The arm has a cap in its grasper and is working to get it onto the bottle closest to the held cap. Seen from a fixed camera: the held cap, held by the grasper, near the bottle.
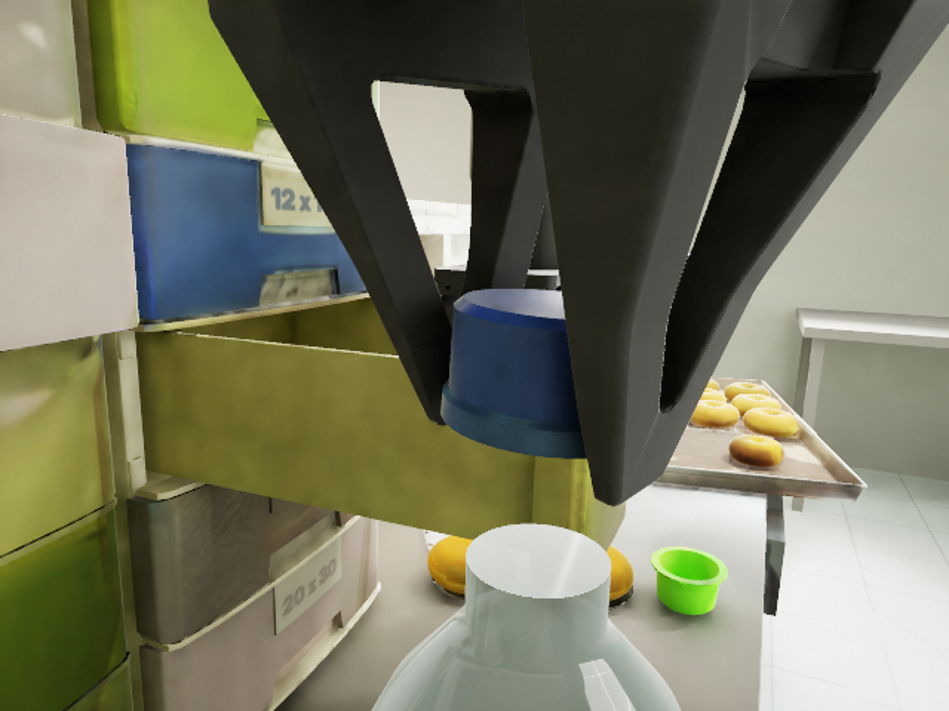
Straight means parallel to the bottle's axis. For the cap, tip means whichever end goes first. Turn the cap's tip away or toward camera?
toward
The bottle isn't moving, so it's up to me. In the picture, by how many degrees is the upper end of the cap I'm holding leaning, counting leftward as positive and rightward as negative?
-3°
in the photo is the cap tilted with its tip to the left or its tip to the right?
left
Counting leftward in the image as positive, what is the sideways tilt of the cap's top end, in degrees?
-3°
